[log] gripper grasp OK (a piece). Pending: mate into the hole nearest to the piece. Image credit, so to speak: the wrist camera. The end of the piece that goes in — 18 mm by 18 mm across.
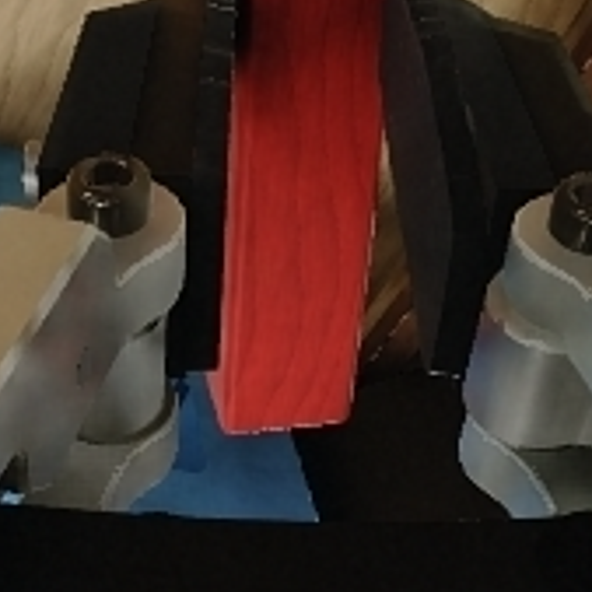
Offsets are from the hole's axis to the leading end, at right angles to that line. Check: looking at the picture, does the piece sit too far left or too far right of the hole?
Too far right
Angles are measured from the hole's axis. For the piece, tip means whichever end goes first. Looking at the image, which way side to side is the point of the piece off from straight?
Right
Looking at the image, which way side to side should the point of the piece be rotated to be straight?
Left
